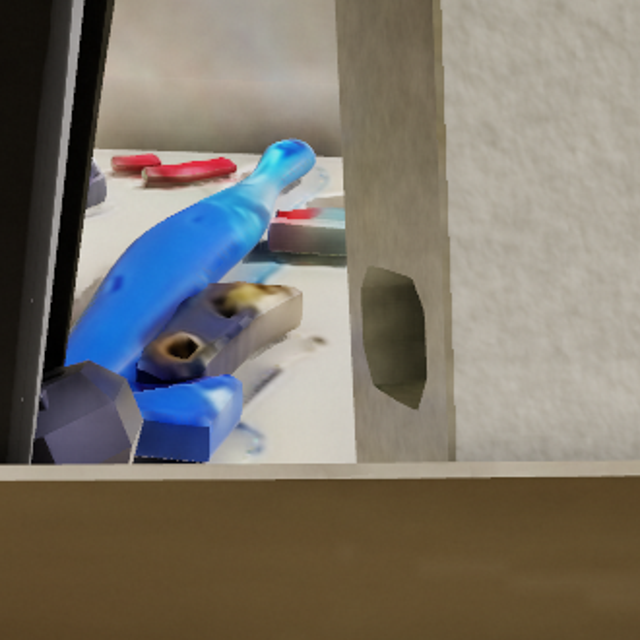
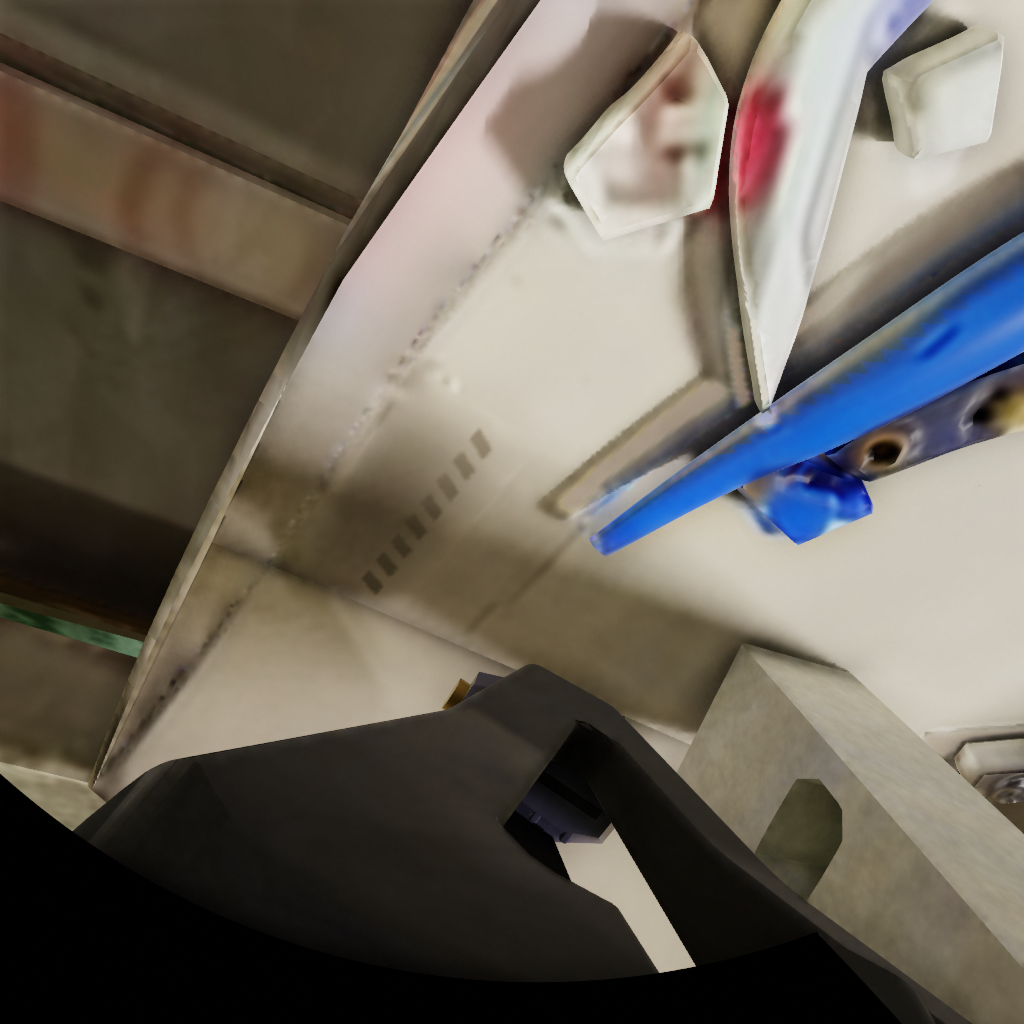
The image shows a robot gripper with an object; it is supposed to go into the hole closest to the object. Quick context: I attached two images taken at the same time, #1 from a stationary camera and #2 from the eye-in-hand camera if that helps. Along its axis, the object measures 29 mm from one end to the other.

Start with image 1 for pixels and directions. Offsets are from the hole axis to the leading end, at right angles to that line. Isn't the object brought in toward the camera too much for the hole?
Yes
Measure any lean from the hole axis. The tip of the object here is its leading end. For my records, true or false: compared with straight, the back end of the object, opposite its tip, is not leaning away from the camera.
False
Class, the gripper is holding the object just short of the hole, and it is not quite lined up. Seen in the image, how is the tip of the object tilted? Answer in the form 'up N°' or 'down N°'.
up 15°
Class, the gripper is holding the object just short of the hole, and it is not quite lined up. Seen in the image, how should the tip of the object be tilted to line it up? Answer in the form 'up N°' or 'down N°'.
down 15°
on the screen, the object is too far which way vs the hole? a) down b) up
a
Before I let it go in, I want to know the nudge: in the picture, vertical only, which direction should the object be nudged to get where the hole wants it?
Up
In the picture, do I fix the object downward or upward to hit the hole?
Fix it upward in the picture.
